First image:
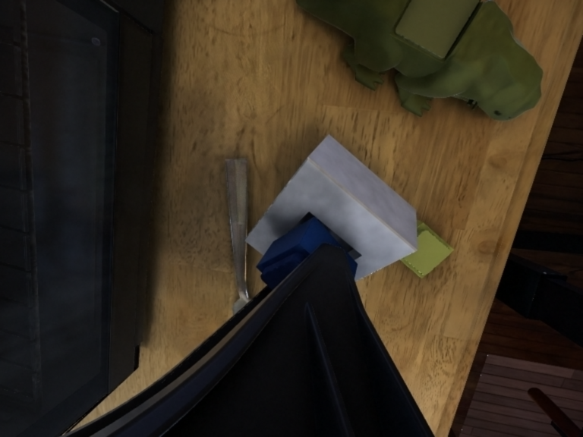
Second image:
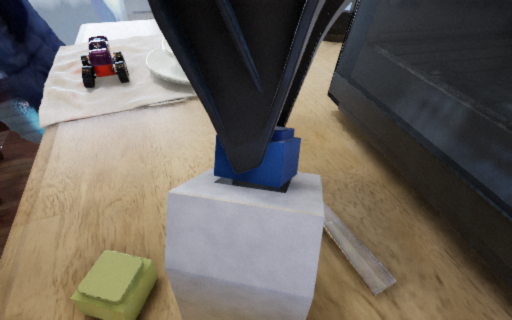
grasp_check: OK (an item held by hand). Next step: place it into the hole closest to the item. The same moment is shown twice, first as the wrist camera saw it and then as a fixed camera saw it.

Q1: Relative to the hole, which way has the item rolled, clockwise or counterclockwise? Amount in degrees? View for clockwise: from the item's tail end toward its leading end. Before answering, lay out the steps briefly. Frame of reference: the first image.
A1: Across its leading end, its midline runs from (291, 229) to (332, 272)
Matched to the hole, that would run from (288, 232) to (336, 271)
So it's rolled about 10° clockwise
=> clockwise, 10 deg
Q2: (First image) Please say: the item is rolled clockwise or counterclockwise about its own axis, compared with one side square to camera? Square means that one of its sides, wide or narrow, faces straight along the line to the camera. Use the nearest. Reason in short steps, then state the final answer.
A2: Across its leading end, its midline runs from (291, 229) to (332, 272)
Square to the camera, that would run from (284, 238) to (342, 265)
So it's rolled about 30° clockwise
=> clockwise
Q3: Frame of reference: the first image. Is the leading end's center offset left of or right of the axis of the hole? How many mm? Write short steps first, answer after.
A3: Leading end at (312, 252), hole at (315, 249)
Gap along the axis ≈ 2.3 mm
Pushed straight in, it lands at (314, 249)
Its miss has a component of 1.2 px left
Scale that way ≈ 1.96 px/mm
Offset = 1.2 / 1.96 = 0.6 mm
=> left, 0.6 mm
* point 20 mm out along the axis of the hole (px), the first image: (301, 278)
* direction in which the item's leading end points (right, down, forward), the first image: [0.37, -0.56, 0.74]
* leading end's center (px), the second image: (257, 175)
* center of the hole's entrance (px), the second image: (256, 179)
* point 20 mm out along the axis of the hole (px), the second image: (260, 139)
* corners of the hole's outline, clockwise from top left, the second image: (213, 182), (233, 168), (292, 176), (286, 193)
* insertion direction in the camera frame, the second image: [-0.09, 0.98, 0.18]
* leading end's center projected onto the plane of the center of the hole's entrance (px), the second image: (257, 179)
